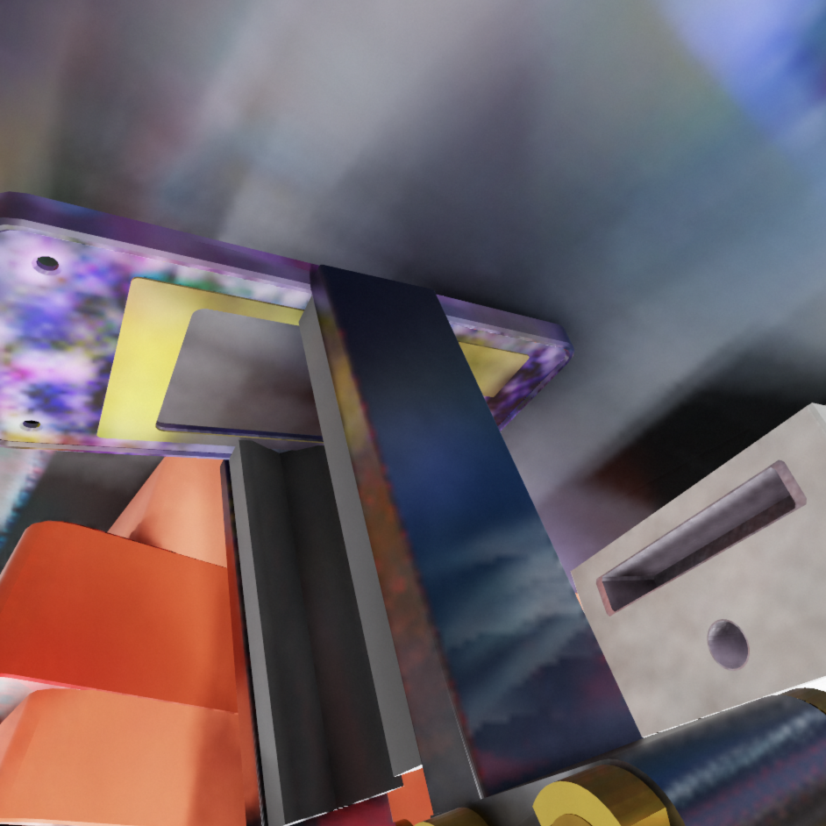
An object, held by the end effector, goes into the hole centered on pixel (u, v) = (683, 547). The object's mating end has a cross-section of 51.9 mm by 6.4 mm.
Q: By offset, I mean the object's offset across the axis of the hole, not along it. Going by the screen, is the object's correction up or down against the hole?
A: The correction is down on the screen.
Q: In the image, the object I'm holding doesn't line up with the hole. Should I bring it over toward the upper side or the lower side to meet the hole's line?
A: lower
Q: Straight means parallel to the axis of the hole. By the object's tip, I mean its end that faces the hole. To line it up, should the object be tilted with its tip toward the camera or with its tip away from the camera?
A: Tilt it 5° with its tip toward the camera.
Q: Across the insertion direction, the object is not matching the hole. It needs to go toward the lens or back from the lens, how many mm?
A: Toward the lens, 28.9 mm.
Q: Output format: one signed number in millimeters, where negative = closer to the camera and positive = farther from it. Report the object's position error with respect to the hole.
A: 28.9
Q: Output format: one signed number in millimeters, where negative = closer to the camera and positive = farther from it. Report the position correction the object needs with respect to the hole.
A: -28.9
